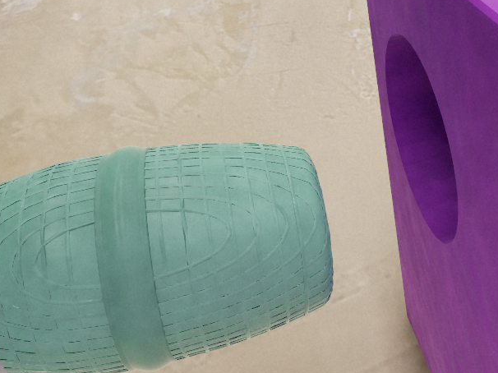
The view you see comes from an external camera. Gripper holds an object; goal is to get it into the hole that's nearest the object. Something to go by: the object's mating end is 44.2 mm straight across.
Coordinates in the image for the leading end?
(321, 222)
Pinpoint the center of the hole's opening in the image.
(417, 139)
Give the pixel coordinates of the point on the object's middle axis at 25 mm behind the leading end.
(207, 243)
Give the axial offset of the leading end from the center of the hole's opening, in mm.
25
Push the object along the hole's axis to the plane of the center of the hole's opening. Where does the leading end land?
(424, 194)
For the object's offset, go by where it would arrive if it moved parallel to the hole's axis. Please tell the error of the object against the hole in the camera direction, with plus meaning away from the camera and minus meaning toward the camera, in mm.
+8 mm
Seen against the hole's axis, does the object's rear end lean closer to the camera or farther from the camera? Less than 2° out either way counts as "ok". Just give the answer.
closer
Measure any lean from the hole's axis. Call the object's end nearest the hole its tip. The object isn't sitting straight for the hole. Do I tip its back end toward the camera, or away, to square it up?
Away
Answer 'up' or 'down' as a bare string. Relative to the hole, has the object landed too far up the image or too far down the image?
down
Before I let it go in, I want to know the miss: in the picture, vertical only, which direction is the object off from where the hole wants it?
Down
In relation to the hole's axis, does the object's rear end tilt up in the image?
yes
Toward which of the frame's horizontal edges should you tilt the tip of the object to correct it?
Toward the top edge
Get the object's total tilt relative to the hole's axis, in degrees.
7
